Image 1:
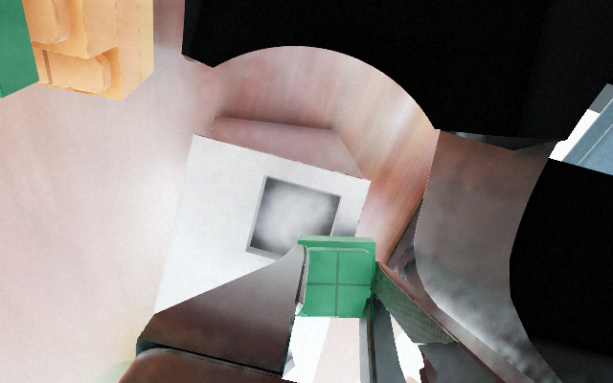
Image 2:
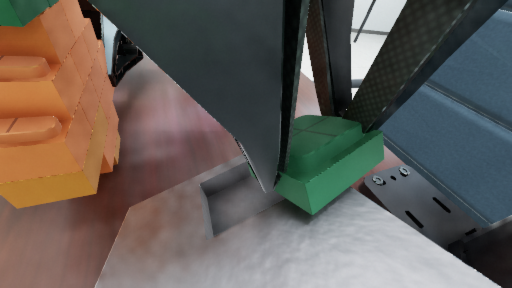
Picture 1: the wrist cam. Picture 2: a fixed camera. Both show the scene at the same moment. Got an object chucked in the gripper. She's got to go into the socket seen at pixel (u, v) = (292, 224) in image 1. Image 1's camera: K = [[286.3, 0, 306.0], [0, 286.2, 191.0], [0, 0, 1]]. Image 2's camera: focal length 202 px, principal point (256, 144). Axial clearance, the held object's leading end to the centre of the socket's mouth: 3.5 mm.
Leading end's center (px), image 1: (333, 271)
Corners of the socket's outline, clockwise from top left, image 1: (264, 174), (342, 196), (321, 272), (244, 251)
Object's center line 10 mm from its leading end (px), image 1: (335, 280)
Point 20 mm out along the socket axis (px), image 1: (287, 234)
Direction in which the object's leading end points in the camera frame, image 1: [-0.01, -0.06, 1.00]
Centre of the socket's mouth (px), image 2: (244, 185)
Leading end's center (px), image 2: (311, 168)
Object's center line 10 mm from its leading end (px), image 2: (305, 141)
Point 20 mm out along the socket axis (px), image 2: (224, 141)
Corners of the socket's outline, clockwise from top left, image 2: (199, 183), (267, 151), (307, 186), (206, 240)
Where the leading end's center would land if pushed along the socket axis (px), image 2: (313, 176)
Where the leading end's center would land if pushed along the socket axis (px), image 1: (332, 269)

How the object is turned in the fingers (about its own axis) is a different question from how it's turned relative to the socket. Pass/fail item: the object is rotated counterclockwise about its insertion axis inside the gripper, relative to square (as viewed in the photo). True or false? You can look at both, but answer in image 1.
True

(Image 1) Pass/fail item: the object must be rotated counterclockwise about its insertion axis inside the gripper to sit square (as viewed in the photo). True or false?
False

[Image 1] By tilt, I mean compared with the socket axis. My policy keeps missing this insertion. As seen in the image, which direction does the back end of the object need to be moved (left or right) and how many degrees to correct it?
Left, 4 degrees

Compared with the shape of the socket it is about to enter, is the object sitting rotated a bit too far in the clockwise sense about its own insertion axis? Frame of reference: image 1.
No

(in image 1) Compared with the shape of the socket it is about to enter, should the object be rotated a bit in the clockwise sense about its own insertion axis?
Yes

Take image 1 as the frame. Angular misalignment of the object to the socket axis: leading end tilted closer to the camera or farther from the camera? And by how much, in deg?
Farther, 2°

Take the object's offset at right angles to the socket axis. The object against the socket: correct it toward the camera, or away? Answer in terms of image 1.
toward the camera

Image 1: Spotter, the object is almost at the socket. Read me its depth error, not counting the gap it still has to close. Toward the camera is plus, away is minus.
-17.6 mm

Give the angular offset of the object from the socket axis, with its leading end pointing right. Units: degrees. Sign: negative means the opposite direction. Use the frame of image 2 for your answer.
-3
